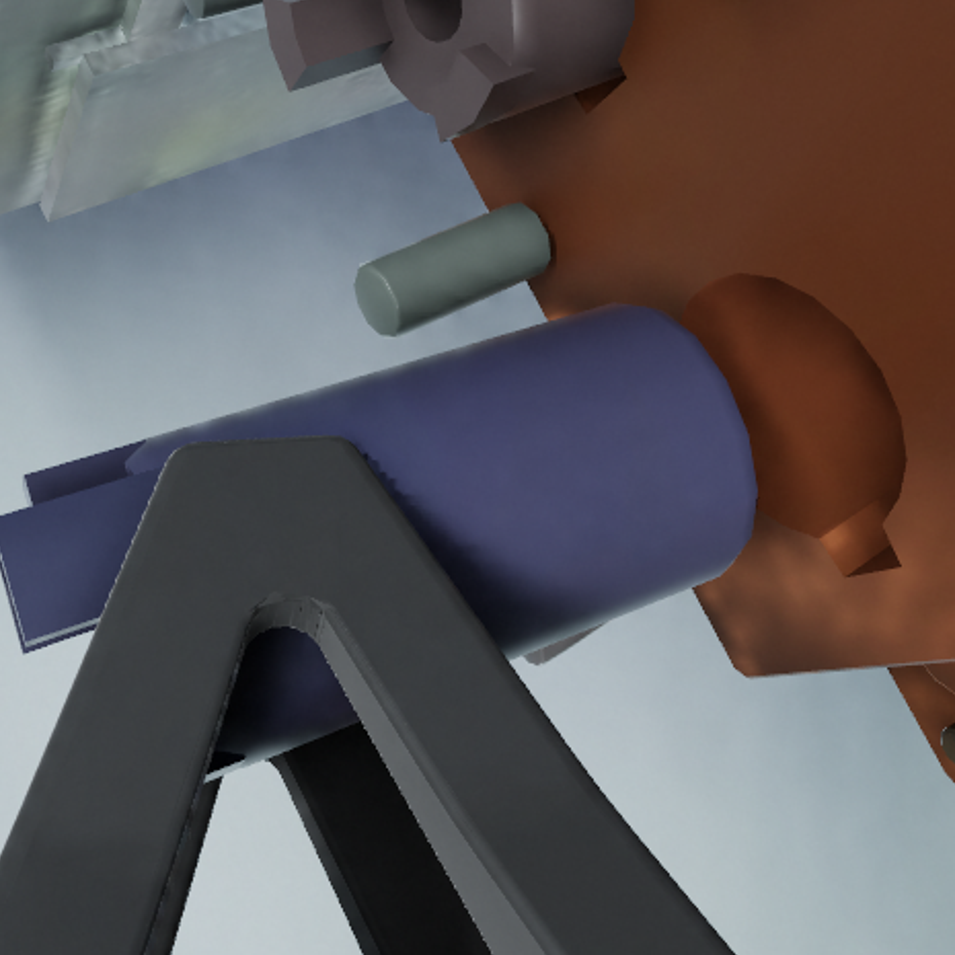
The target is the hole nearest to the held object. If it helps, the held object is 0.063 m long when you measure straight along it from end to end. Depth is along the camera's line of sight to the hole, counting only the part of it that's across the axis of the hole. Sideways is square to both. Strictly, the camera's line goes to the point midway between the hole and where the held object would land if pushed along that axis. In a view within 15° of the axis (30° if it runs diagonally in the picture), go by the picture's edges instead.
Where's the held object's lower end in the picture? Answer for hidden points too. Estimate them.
[662, 437]

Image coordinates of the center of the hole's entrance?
[790, 425]

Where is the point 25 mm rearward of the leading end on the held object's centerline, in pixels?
[438, 514]

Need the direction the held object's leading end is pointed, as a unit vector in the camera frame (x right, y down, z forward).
[0.90, -0.25, 0.36]

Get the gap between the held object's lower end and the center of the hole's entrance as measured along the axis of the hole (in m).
0.0132

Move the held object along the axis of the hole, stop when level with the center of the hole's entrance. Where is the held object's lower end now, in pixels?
[752, 386]

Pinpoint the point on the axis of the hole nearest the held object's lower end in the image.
[700, 480]

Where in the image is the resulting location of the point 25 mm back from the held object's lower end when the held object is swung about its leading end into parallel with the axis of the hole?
[465, 550]

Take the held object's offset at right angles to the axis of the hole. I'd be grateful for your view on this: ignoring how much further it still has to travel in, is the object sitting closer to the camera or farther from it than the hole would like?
farther

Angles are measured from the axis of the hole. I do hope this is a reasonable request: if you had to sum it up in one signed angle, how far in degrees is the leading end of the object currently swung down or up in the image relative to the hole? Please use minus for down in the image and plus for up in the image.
-9°

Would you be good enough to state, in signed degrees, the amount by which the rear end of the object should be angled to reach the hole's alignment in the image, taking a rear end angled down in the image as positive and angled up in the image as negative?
+9°

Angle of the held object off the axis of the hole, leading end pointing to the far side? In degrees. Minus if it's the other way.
-5

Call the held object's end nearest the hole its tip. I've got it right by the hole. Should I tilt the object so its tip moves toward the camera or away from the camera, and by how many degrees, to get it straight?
Tip away from the camera, 5°
